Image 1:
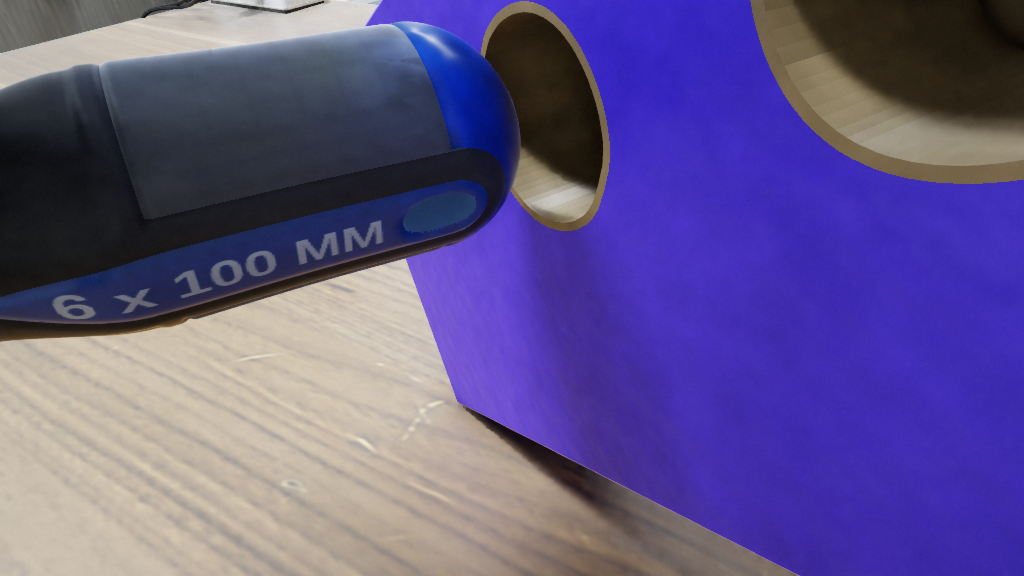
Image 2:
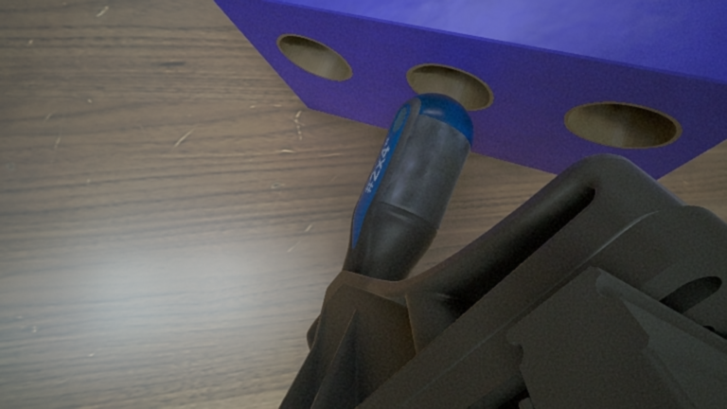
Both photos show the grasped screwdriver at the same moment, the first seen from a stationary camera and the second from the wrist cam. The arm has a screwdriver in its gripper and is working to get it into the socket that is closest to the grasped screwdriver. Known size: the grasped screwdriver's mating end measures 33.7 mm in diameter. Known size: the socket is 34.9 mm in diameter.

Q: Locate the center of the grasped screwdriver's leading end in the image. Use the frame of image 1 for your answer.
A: (501, 122)

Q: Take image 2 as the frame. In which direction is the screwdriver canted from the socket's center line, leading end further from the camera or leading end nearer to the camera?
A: further

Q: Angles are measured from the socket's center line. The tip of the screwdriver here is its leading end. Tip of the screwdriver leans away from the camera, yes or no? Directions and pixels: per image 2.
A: Yes

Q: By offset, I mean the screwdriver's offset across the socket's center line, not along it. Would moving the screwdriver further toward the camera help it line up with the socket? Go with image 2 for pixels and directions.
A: No

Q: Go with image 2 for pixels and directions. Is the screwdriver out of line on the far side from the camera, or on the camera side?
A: On the camera side, 1.9 mm.

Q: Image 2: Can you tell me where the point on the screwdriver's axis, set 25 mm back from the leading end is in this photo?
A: (423, 154)

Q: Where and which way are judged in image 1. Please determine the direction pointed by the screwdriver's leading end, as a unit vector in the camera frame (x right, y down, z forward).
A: [0.87, -0.30, 0.39]

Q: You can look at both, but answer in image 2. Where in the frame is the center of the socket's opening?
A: (448, 89)

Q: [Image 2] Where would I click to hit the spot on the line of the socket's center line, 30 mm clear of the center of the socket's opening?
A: (425, 154)

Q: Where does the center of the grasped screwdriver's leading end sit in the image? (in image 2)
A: (445, 101)

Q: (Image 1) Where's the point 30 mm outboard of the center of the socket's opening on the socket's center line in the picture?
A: (370, 174)

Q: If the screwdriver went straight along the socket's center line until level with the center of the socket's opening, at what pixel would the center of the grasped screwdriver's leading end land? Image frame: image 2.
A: (450, 87)

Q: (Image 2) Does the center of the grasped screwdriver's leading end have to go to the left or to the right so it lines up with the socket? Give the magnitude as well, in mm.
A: 0.3 mm left

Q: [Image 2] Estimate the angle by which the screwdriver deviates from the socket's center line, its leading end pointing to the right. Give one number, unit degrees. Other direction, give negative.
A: 2

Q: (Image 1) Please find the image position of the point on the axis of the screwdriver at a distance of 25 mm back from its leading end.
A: (352, 154)

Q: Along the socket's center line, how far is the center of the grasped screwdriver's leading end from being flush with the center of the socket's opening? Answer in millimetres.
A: 6.6 mm

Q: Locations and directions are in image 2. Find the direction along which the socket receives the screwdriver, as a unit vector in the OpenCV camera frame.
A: [0.35, -0.93, 0.11]

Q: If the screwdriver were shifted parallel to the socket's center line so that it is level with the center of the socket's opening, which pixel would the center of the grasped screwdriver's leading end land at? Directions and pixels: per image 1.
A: (534, 112)

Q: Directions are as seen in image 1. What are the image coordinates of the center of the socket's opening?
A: (536, 124)

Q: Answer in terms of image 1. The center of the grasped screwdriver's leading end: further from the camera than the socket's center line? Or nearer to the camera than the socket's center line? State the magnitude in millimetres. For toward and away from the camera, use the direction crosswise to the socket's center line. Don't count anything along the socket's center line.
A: 0.5 mm nearer

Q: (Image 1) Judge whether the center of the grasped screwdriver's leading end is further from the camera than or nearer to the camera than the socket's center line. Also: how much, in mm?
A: 0.5 mm nearer
